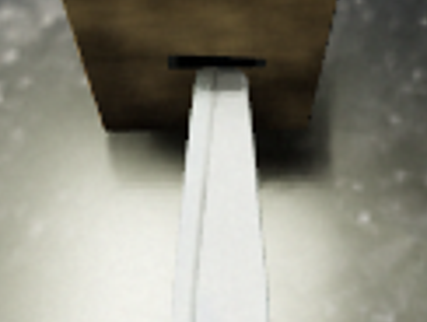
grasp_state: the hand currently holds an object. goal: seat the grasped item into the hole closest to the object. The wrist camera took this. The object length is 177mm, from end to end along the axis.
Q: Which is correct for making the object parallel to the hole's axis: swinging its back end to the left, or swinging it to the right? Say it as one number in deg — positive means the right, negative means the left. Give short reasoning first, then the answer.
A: Leading end at (221, 69)
30 mm back along its center line: (219, 266)
If it were straight, that would be at (225, 275)
The difference has a component of 5.4 px to the left
At about 7.43 px/mm, that's 5.4 / 7.43 = 0.7 mm
Its back end leans asin(0.7 / 30) = 1° that way, so its leading end points to the right
=> 1
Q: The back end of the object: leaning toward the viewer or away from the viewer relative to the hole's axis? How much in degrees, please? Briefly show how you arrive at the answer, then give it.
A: If it were straight, the object would be seen about 69° from end-on
It's seen about 60° from end-on
Its back end leans 69 - 60 = 9° toward the viewer, so its leading end points away from the viewer
=> 9 deg toward
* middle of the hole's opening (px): (217, 61)
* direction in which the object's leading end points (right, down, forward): [0.01, -0.90, 0.43]
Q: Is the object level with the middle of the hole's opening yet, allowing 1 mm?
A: yes
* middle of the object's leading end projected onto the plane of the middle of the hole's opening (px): (221, 63)
